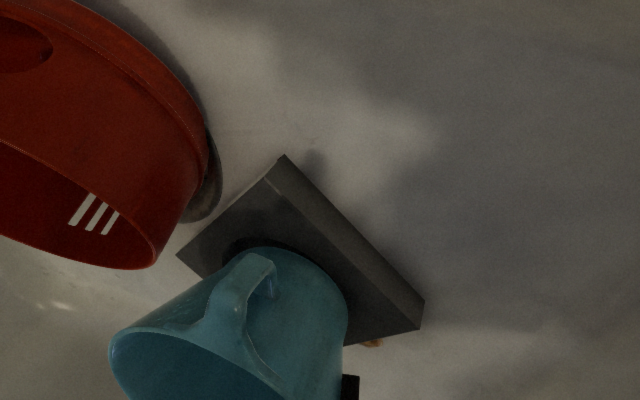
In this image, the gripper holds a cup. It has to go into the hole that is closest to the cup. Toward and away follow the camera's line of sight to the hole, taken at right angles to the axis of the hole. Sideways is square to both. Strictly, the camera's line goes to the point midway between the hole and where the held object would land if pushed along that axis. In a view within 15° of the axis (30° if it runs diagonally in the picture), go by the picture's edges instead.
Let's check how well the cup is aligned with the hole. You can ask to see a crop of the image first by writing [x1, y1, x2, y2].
[160, 130, 430, 400]
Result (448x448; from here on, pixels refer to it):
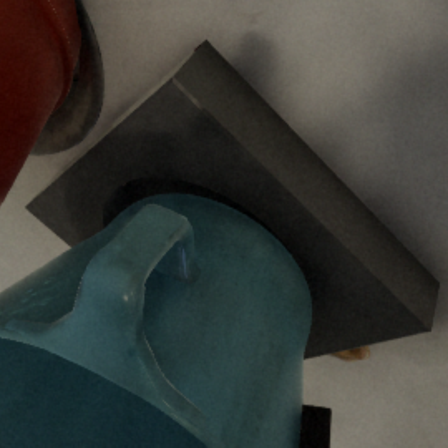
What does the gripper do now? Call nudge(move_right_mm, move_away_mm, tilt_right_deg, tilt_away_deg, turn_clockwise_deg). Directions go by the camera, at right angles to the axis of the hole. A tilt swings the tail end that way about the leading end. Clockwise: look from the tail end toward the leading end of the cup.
nudge(-5.0, 3.7, 1, 6, 0)
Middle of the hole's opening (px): x=200, y=263
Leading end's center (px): x=211, y=275
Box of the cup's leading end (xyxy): [119, 190, 312, 349]
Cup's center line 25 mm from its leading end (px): x=173, y=339
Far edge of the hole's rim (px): x=174, y=310
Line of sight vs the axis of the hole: 58.5 degrees
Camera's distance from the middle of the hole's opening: 19.7 cm
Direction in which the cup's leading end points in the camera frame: [0.35, -0.50, 0.79]
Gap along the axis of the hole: 4.3 mm
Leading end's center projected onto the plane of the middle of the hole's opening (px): x=216, y=265
